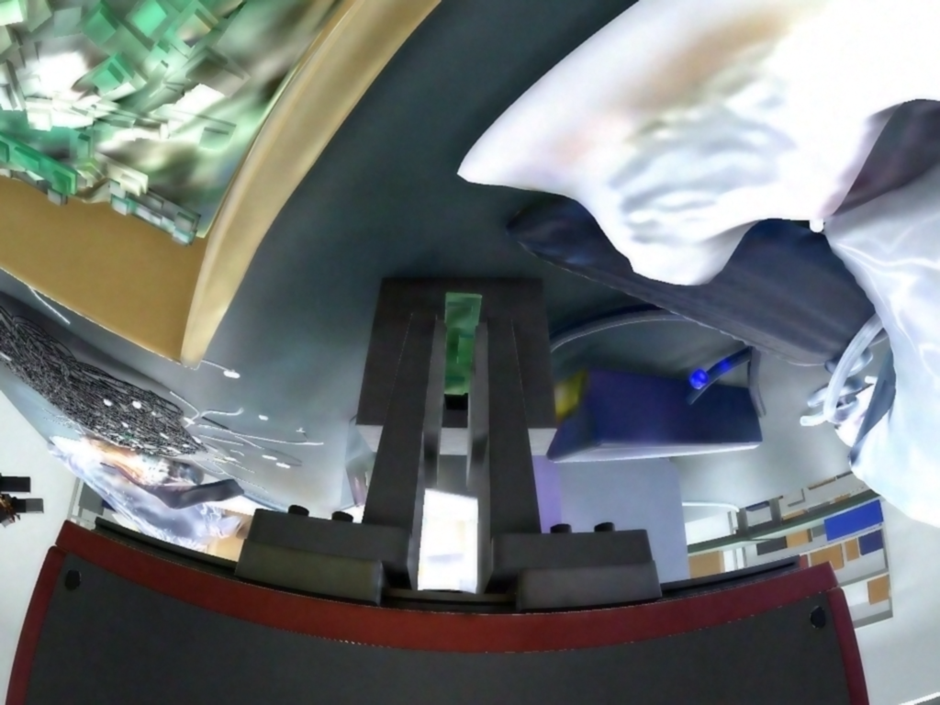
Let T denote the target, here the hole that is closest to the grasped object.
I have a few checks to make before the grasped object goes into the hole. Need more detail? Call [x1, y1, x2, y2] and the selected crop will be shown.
[400, 330, 530, 460]
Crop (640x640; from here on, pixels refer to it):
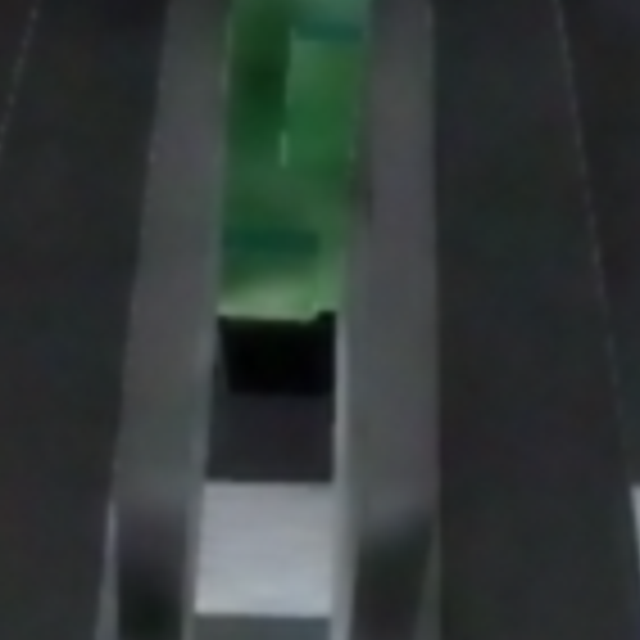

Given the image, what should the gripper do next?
Swing the grasped object's back end 6 deg left and 8 deg towards the camera, pivoting on its leading end. Shift the grasped object 3.3 mm away from the camera. Then guide it straight in.

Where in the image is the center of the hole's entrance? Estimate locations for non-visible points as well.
[289, 361]

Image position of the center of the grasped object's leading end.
[277, 311]

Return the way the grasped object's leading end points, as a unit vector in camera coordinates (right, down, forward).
[-0.07, 0.66, 0.75]

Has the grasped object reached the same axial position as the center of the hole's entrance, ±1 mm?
no

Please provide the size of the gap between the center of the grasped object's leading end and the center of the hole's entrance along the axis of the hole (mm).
14.3

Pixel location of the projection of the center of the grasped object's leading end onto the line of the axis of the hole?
[281, 265]

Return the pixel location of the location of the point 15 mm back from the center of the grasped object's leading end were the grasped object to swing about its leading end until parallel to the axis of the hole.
[265, 193]

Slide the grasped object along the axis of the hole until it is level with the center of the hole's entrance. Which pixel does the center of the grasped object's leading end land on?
[286, 403]

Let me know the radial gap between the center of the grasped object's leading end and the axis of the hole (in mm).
3.4
